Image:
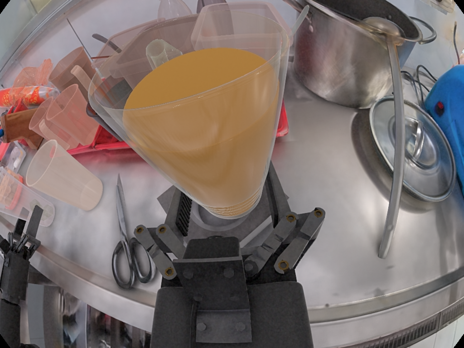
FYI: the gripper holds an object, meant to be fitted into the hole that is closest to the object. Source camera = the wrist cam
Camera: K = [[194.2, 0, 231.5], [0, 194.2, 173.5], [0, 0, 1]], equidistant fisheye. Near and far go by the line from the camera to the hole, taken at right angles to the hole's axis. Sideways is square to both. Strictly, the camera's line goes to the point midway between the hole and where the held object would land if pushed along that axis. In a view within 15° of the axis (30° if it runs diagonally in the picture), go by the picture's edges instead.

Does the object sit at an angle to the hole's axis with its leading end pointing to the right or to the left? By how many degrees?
0.7° left
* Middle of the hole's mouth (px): [219, 195]
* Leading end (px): [231, 190]
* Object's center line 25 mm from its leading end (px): [227, 180]
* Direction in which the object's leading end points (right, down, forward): [0.13, 0.45, 0.88]
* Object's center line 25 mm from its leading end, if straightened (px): [227, 180]
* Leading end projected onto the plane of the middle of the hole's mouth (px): [232, 195]
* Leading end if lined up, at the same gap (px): [216, 191]
